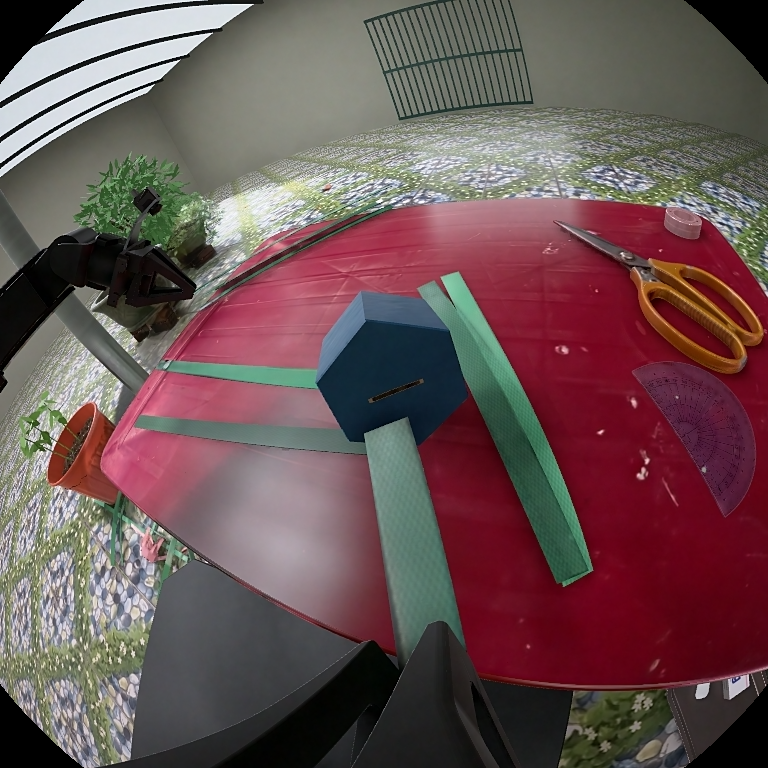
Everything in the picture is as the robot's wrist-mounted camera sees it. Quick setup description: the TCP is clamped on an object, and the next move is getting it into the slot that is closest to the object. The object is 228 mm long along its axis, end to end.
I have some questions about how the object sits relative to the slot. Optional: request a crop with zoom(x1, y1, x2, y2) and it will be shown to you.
zoom(280, 350, 530, 600)
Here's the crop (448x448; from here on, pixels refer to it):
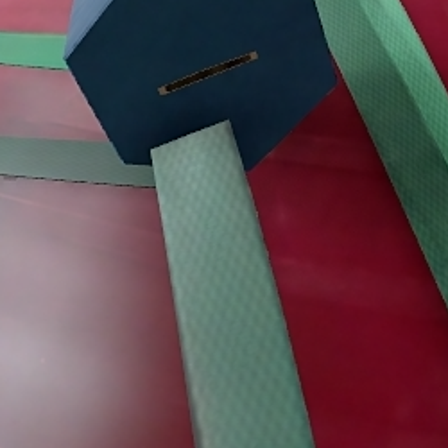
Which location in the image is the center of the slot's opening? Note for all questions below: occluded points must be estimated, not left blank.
[207, 72]
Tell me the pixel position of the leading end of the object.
[189, 133]
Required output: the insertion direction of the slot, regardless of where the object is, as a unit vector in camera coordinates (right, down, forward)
[-0.10, -0.48, 0.87]
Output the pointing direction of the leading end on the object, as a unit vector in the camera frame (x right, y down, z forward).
[-0.12, -0.65, 0.75]
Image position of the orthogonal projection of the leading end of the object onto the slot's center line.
[211, 88]
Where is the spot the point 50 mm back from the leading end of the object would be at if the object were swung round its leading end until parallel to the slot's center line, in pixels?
[229, 361]
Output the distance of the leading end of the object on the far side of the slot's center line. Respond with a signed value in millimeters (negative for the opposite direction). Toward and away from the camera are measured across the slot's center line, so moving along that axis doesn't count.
+8.8
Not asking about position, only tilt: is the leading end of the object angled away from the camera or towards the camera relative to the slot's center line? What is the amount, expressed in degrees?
towards, 12°
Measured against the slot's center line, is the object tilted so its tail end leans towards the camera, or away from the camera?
away
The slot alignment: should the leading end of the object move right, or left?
right
